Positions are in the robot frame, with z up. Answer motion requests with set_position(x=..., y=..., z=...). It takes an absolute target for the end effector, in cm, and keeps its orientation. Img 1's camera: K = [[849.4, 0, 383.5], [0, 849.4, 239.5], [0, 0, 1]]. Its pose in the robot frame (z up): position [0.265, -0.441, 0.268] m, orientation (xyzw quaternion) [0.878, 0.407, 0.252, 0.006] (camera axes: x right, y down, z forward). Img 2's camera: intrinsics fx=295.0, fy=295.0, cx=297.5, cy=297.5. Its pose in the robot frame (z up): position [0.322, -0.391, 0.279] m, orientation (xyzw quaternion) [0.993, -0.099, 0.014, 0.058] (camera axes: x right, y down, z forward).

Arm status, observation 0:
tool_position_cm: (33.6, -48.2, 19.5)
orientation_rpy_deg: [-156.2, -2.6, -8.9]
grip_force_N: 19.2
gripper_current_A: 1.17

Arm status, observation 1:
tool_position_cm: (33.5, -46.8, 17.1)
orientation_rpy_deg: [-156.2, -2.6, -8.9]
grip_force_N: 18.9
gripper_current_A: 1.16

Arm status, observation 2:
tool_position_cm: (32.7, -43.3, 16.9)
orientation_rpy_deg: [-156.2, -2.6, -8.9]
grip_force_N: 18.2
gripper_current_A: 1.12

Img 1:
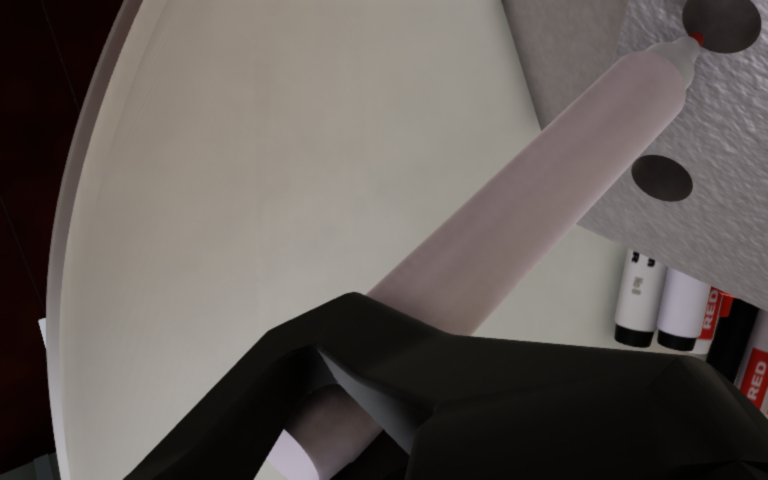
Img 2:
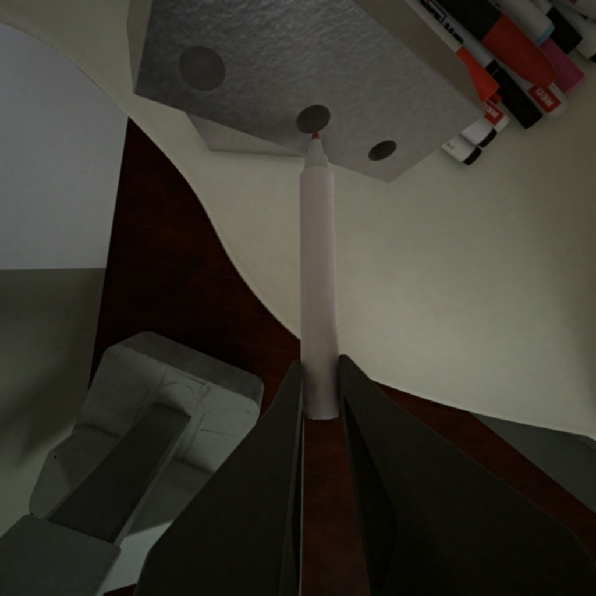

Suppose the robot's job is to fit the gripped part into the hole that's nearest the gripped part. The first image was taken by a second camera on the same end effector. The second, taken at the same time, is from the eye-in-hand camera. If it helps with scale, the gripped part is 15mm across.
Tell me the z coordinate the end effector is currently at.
16.9 cm
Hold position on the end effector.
set_position(x=32.7, y=-43.3, z=16.9)
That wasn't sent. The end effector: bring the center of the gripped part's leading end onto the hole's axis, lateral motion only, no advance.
set_position(x=32.7, y=-43.2, z=17.2)
